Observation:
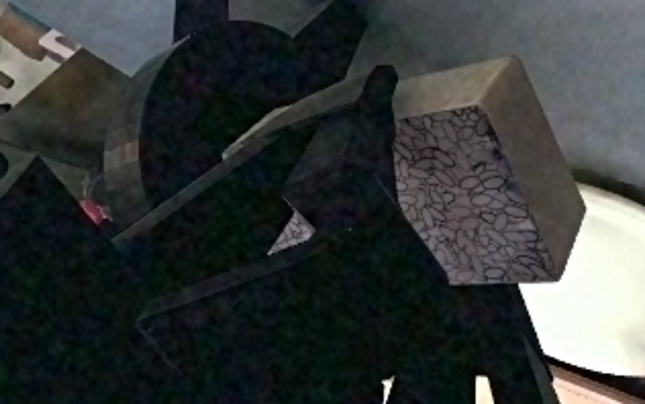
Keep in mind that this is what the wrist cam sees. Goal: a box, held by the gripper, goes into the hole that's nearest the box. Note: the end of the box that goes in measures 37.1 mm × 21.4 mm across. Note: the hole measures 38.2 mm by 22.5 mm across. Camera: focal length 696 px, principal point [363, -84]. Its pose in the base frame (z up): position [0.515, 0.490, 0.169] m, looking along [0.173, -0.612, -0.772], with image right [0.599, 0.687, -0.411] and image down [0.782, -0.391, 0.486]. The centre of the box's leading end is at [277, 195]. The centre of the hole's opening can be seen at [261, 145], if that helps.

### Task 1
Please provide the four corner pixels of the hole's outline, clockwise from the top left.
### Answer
[238, 66], [322, 163], [284, 228], [191, 124]
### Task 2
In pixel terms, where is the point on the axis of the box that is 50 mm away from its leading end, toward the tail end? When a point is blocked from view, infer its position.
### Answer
[439, 174]
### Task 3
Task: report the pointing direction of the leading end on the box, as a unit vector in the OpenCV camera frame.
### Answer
[-0.77, 0.31, 0.56]
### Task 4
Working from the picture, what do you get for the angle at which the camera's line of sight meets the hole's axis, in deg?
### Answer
37.6°
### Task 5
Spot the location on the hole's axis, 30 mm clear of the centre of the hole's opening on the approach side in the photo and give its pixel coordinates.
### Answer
[333, 122]
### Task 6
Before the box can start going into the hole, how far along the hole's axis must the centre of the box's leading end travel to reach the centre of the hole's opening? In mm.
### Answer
8.5 mm
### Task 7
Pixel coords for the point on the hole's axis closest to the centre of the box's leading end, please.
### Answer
[280, 139]
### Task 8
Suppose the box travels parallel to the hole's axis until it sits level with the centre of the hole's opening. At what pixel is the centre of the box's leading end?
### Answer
[257, 200]
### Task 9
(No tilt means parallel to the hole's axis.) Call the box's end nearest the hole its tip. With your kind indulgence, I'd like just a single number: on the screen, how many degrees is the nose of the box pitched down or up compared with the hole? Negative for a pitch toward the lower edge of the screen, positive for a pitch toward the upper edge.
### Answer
+4.3°
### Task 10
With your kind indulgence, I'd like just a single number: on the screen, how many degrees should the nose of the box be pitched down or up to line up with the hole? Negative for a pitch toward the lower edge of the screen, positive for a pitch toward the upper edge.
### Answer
-4.3°
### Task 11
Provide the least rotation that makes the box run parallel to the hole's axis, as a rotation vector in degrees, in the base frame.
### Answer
[2, 0, 7]
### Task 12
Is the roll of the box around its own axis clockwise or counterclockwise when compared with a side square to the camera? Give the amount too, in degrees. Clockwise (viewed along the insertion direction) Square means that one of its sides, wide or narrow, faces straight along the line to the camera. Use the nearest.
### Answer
counterclockwise, 29.1°
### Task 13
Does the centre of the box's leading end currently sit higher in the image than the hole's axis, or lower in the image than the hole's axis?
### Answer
lower
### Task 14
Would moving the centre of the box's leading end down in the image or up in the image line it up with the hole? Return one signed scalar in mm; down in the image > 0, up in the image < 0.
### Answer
-13.1
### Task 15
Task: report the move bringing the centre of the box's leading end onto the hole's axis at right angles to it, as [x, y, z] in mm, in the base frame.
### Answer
[-8.0, 0.0, -11.5]
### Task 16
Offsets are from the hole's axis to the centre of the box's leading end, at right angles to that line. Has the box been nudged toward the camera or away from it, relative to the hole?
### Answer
Toward it
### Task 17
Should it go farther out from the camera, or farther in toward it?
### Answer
Farther out from the camera, 4.8 mm.
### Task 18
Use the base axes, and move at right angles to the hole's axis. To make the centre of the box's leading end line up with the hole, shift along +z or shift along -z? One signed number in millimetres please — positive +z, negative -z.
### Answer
-11.5
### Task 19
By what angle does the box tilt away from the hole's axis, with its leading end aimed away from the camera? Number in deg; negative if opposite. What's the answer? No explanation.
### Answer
-5.5
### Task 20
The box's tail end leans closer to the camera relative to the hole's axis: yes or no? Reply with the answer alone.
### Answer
no
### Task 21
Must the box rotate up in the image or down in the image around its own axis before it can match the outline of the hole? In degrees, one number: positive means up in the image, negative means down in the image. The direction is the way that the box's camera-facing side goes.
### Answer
-13.9
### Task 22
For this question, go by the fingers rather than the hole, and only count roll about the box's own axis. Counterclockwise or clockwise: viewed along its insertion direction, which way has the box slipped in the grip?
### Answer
It has slipped clockwise in the grip.
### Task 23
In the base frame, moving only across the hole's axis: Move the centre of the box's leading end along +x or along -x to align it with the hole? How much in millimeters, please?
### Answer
-x, 8.0 mm
